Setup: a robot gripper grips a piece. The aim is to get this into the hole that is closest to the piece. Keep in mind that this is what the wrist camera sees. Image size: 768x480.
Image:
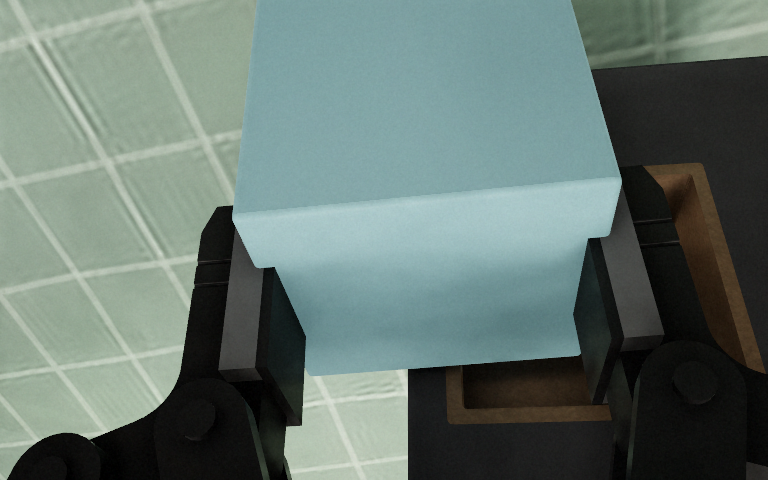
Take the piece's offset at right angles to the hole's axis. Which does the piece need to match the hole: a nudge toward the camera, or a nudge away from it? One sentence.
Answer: It needs a nudge toward the camera.

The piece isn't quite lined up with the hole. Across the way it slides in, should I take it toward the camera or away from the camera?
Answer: toward

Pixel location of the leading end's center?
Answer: (433, 254)

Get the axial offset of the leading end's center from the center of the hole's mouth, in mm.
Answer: 5.3 mm

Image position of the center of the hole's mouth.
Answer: (586, 281)

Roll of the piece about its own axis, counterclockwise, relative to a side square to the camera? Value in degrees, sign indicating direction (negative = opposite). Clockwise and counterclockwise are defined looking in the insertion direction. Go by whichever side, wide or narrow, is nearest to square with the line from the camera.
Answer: -1

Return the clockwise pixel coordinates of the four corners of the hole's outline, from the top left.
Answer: (452, 188), (691, 173), (756, 400), (462, 409)

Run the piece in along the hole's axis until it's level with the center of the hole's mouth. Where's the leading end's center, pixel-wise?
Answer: (435, 267)

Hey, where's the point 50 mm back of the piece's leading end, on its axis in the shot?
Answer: (412, 70)

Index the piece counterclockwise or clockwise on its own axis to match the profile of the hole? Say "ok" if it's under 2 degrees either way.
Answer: clockwise

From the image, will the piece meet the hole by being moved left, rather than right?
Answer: No

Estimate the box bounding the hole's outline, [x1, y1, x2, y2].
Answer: [452, 173, 756, 409]

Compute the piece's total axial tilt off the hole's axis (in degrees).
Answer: 1 degree
